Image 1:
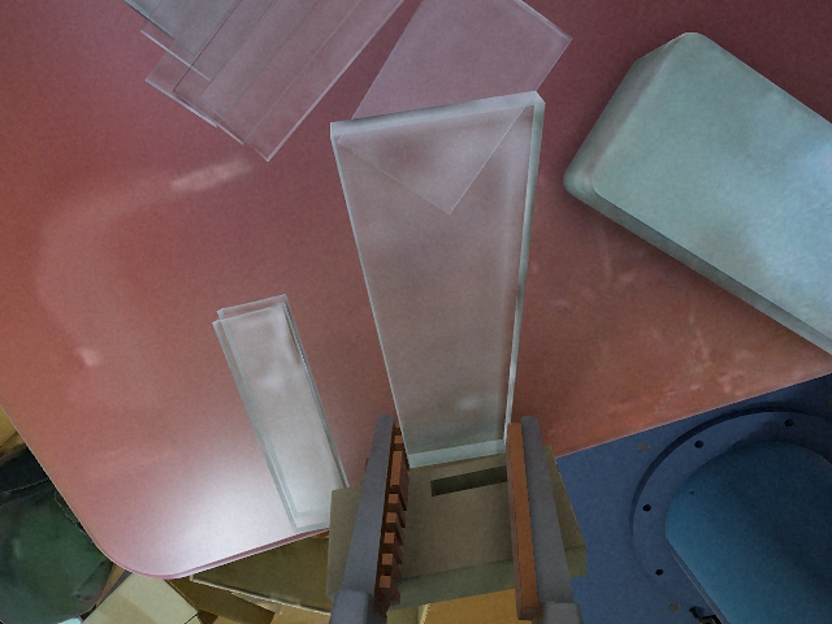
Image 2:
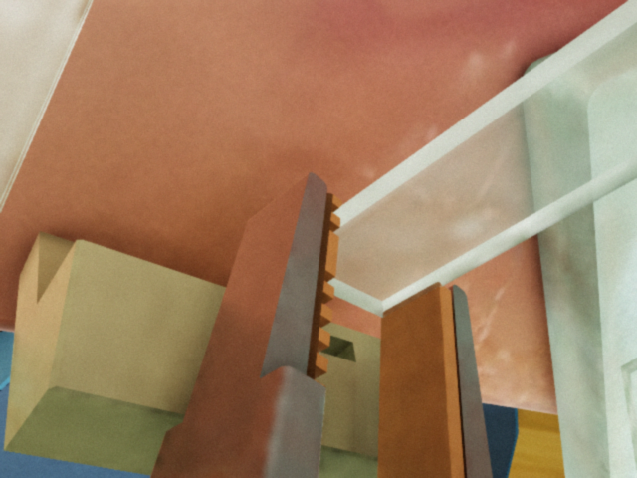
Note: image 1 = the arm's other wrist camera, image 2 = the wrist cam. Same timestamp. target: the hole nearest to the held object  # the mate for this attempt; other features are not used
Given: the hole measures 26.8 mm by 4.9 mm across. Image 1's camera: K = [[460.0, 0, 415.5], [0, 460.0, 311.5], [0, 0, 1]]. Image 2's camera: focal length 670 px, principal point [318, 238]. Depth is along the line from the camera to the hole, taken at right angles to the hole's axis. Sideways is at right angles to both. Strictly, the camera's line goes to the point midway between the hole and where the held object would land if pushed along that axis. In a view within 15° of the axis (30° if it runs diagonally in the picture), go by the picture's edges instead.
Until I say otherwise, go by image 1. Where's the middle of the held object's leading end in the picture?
[457, 453]

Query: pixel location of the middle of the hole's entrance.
[476, 479]

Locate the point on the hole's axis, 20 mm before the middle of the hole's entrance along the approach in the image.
[464, 441]

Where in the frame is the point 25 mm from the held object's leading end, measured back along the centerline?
[453, 402]

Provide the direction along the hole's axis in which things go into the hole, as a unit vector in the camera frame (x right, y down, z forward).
[0.24, 0.72, 0.65]

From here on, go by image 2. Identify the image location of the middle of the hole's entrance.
[299, 335]

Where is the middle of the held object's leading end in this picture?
[334, 286]

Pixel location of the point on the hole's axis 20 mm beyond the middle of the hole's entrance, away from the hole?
[362, 275]

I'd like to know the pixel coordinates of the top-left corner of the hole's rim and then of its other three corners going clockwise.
[238, 305], [353, 342], [356, 362], [238, 327]

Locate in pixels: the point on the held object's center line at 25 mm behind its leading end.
[444, 216]

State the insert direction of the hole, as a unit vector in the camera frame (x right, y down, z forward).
[-0.57, 0.60, 0.56]

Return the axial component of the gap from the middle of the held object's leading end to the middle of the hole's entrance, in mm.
15.2

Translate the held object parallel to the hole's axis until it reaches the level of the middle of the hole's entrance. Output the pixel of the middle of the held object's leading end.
[287, 331]

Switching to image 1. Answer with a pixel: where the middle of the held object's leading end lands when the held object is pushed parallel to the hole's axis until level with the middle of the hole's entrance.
[467, 481]

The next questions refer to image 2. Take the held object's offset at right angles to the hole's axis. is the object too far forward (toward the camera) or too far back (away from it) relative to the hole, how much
too far forward, 1.7 mm

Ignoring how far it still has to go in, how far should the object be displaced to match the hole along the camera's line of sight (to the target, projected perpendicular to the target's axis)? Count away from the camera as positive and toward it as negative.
+1.7 mm

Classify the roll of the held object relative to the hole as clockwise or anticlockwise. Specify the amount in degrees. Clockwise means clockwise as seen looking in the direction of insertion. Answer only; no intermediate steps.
1 deg anticlockwise

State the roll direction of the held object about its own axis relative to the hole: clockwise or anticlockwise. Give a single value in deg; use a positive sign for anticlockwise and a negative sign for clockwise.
1

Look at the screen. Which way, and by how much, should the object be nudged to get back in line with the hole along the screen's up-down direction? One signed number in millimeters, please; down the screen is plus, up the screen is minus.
+2.1 mm

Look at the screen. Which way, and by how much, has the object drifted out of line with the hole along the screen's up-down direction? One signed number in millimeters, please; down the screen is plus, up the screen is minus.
-2.1 mm

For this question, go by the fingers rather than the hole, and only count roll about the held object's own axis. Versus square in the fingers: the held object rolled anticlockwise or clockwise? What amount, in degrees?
11 deg anticlockwise

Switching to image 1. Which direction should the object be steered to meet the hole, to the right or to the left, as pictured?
It should be steered to the right.

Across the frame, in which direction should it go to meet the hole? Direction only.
right
